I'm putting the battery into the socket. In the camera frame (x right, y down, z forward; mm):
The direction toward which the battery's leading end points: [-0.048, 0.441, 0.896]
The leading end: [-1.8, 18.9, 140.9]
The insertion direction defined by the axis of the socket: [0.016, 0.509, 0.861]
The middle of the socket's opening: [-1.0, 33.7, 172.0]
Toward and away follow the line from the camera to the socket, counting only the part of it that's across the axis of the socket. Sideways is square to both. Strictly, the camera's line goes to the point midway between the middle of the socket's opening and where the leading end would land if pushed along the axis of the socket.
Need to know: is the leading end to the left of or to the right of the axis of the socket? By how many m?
Left, 0.0005 m
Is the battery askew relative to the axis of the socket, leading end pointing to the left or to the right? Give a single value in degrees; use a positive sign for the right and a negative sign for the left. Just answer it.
-3
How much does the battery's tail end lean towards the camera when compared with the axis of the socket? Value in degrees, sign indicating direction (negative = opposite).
5
